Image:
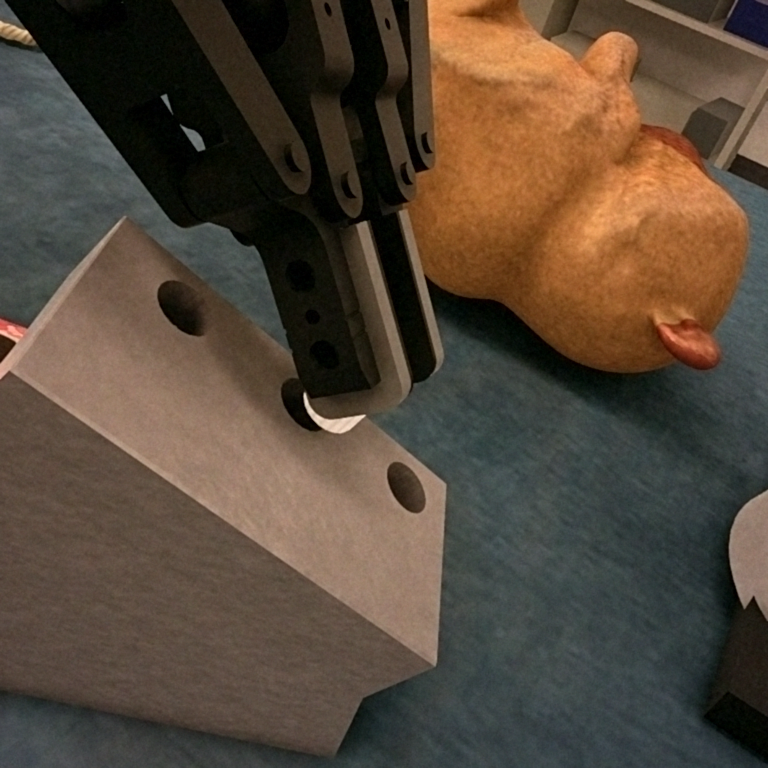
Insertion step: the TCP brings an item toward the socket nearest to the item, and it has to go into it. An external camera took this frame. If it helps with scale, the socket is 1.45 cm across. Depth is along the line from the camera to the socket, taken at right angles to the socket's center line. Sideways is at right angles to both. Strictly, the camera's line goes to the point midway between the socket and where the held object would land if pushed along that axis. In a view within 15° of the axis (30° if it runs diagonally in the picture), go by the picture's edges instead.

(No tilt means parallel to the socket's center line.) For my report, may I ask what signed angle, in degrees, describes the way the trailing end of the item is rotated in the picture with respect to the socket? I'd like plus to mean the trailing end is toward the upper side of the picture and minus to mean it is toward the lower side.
+7°

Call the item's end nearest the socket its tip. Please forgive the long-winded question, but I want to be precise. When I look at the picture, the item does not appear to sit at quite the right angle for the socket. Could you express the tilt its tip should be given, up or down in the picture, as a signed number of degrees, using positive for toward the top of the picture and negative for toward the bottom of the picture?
+7°

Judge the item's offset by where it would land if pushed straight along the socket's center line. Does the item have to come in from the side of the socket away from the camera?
No

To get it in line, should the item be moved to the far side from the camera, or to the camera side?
To the far side from the camera, 3.3 mm.

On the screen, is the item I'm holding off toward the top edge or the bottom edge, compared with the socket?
bottom

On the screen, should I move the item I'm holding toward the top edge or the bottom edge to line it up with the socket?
top

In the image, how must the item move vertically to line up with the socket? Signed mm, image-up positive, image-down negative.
+4.1 mm
